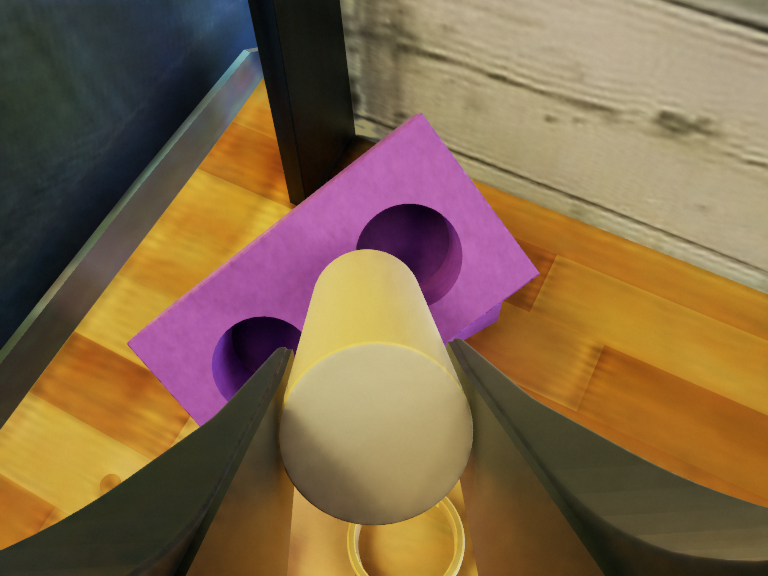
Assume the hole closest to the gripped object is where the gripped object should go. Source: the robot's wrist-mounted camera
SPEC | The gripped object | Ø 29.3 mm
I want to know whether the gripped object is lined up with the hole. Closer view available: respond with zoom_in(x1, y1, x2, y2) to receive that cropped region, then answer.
zoom_in(250, 110, 580, 440)
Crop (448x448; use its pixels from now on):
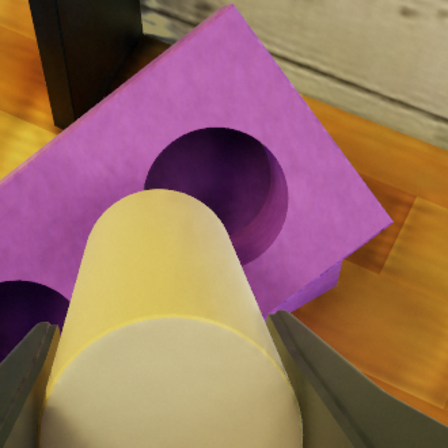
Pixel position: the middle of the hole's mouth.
[215, 200]
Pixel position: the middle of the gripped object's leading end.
[158, 262]
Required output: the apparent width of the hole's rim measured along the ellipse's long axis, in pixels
146
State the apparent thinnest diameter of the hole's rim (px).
143
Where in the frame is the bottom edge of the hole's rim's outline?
[215, 271]
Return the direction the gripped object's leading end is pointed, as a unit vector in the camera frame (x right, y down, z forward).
[-0.04, -0.20, 0.98]
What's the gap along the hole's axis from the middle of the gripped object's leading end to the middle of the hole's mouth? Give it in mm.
Hard to tell when looking along the axis: probably 0 to 18 mm. A look from the side would help.
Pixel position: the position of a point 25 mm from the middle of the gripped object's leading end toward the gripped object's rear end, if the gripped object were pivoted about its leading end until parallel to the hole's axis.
[159, 294]
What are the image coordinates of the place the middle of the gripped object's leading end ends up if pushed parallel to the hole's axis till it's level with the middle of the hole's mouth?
[158, 248]
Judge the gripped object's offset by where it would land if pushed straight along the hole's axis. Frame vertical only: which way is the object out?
Toward the bottom
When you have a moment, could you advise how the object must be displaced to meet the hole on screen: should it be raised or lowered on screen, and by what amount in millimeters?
Raised, 10.2 mm
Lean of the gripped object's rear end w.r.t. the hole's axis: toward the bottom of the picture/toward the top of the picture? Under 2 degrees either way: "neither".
neither
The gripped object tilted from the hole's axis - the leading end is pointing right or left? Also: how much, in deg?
1 degree left
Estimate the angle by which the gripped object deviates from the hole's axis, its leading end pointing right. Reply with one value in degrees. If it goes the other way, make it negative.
-1
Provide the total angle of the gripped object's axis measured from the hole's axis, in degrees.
1
